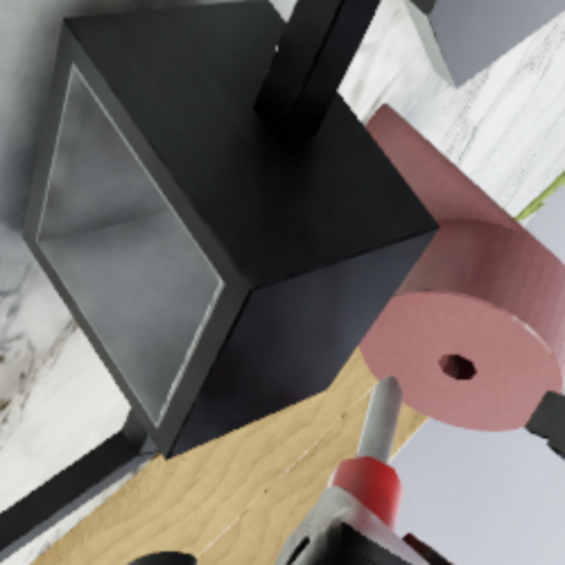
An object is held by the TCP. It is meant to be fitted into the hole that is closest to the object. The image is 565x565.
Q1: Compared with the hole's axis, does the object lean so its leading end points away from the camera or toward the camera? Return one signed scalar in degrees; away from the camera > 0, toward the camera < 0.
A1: 17
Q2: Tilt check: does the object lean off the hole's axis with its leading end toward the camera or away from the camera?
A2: Away
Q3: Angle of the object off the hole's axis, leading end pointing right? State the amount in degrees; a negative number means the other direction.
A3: -7
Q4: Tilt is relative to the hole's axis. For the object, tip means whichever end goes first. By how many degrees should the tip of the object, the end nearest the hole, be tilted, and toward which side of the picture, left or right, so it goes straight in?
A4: 7° to the right
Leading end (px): x=391, y=380
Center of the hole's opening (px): x=457, y=367
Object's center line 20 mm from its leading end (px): x=378, y=433
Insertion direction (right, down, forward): [0.30, -0.77, 0.56]
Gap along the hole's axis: 10.4 mm
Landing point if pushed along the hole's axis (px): x=404, y=349
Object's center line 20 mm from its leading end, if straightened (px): x=363, y=445
